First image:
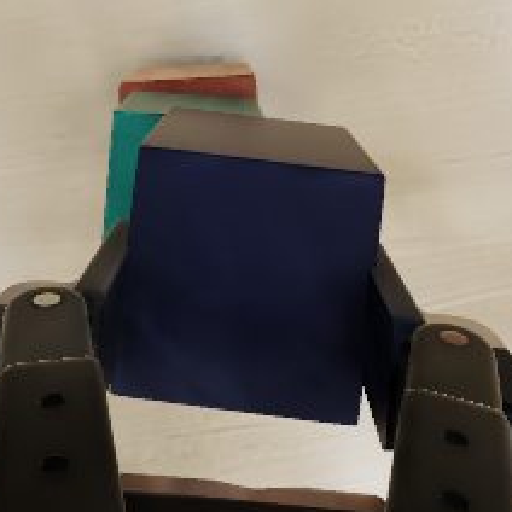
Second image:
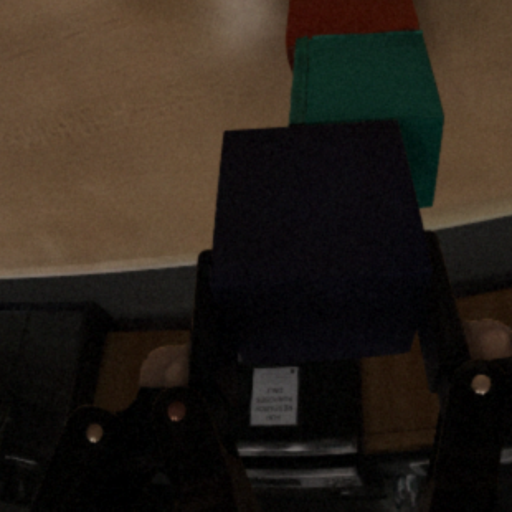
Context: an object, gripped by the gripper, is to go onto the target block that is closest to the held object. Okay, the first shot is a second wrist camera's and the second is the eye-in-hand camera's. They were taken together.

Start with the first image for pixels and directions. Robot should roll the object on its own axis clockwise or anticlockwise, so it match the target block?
anticlockwise
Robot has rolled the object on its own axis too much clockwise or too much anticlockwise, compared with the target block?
clockwise
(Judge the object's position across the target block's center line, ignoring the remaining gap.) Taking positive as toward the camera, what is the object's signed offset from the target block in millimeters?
-2.6 mm
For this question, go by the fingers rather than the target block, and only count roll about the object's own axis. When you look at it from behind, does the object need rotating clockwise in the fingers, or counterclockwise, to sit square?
counterclockwise
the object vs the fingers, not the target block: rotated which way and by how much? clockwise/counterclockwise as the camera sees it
clockwise, 2.3°
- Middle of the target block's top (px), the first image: [187, 194]
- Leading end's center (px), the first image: [247, 204]
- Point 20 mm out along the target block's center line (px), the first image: [184, 217]
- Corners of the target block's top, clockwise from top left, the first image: [111, 109], [273, 120], [262, 277], [98, 269]
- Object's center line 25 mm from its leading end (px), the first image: [248, 237]
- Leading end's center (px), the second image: [314, 181]
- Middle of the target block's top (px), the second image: [367, 170]
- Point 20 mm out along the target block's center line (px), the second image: [371, 221]
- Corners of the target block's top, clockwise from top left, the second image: [287, 124], [445, 115], [434, 208], [303, 216]
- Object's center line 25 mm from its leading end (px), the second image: [318, 248]
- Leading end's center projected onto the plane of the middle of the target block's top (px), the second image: [314, 172]
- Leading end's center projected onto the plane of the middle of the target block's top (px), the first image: [246, 199]
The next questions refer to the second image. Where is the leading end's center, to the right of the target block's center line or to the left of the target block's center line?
Left
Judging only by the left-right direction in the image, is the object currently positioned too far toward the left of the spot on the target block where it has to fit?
Yes
